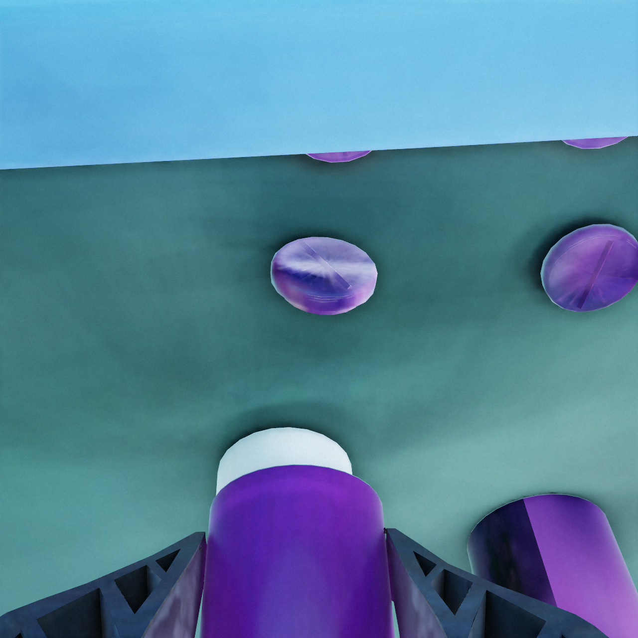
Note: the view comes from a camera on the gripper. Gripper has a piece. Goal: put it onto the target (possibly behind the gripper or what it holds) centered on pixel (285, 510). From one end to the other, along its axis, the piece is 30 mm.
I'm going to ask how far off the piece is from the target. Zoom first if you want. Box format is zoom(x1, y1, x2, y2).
zoom(160, 338, 460, 638)
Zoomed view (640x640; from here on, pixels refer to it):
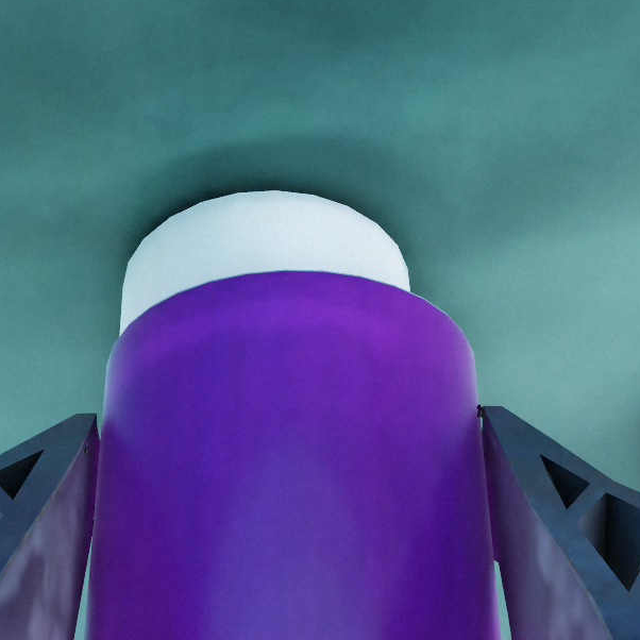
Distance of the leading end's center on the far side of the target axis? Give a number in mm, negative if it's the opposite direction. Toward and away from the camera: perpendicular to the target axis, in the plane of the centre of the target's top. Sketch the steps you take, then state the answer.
Leading end at (291, 372), target at (268, 367)
Gap along the axis ≈ 2.7 mm
Pushed straight on, it lands at (290, 342)
Its miss has a component of 24.1 px nearer to the camera
Scale that way ≈ 8.16 px/mm
Offset = 24.1 / 8.16 = 3.0 mm
=> -3.0
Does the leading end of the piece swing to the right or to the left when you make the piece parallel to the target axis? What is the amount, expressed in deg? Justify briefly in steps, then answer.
Leading end at (291, 372)
10 mm back along its center line: (292, 499)
If it were straight, that would be at (295, 491)
The difference has a component of 3.2 px to the left
At about 14.3 px/mm, that's 3.2 / 14.3 = 0.2 mm
Its back end leans asin(0.2 / 10) = 1° that way, so its leading end points to the right
=> 1° left
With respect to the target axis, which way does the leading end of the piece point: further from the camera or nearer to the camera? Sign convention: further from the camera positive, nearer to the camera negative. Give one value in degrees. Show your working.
If it were straight, the piece would be seen about 53° from end-on
It's seen about 59° from end-on
Its back end leans 59 - 53 = 6° further from the camera, so its leading end points nearer to the camera
=> -6
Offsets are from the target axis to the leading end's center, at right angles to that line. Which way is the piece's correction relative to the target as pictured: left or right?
Left
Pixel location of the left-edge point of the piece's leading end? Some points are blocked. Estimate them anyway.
(107, 375)
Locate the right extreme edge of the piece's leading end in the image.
(475, 369)
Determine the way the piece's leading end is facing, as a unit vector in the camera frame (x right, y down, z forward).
[-0.03, -0.71, 0.71]
